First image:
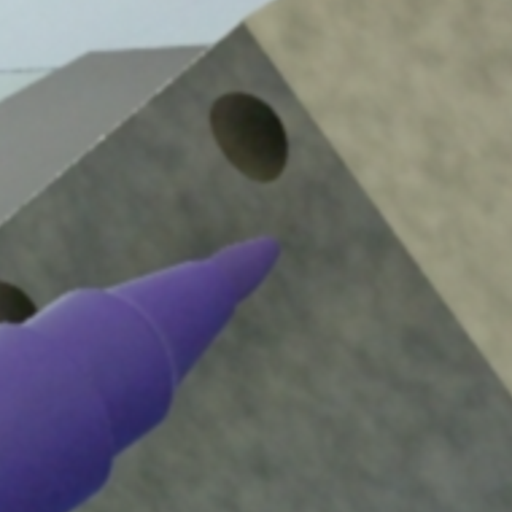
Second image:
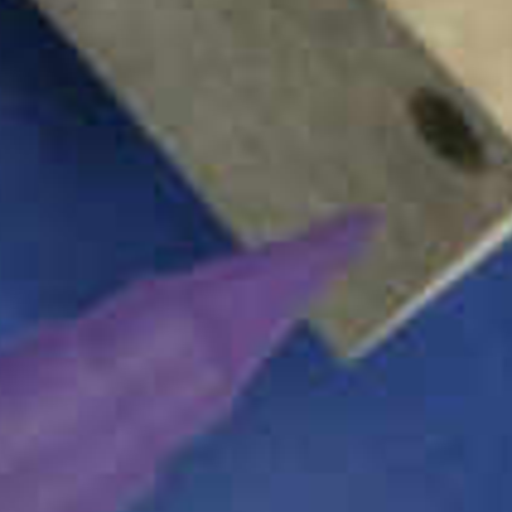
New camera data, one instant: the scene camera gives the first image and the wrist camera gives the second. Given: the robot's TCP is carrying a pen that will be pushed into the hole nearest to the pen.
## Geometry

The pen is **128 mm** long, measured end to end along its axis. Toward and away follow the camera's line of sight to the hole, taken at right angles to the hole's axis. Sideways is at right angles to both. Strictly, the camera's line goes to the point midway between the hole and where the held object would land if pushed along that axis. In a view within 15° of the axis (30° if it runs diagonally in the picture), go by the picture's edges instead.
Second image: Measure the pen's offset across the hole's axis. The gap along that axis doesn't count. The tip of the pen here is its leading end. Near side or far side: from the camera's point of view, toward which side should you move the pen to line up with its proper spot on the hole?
Near side
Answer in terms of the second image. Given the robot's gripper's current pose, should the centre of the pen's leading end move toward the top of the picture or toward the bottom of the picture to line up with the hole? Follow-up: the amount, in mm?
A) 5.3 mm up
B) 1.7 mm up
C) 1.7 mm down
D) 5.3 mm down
B
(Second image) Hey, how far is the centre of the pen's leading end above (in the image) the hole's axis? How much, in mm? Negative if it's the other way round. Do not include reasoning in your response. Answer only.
-1.7
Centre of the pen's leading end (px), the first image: (276, 243)
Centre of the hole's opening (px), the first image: (249, 136)
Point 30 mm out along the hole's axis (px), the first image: (11, 292)
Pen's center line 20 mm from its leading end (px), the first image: (112, 358)
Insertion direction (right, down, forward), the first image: [0.70, -0.42, 0.58]
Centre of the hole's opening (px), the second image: (446, 132)
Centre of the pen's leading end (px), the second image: (377, 214)
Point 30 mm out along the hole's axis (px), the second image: (150, 361)
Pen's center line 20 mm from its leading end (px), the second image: (179, 345)
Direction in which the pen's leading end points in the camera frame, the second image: [0.84, -0.53, 0.14]
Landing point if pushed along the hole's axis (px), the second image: (427, 175)
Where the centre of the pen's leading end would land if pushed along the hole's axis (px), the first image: (316, 215)
